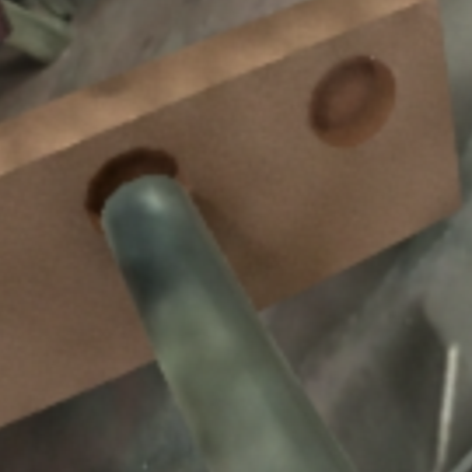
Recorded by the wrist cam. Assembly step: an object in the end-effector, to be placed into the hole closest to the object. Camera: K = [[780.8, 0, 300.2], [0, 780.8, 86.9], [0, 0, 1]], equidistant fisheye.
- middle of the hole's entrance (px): [138, 197]
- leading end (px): [144, 208]
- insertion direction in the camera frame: [-0.43, -0.38, 0.82]
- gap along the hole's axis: 6.3 mm
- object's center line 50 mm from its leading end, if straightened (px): [199, 309]
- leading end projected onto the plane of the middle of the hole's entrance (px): [138, 197]
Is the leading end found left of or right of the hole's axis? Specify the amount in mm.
left, 0.1 mm
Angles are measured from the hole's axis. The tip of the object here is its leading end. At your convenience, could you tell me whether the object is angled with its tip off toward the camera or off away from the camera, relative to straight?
Toward
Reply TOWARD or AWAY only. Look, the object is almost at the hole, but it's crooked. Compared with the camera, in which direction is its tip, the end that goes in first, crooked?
TOWARD
